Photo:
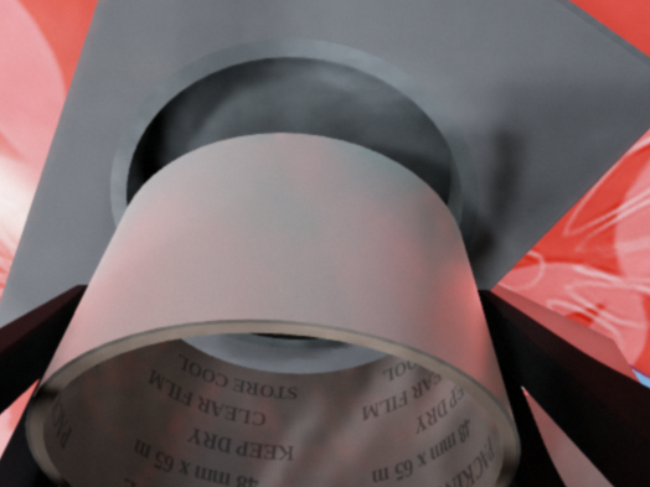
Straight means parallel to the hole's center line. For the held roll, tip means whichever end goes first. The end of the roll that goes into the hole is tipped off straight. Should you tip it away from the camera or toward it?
away

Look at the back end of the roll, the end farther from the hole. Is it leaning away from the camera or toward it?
Away

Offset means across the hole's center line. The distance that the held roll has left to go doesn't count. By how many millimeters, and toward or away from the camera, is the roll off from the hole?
6.5 mm away from the camera.
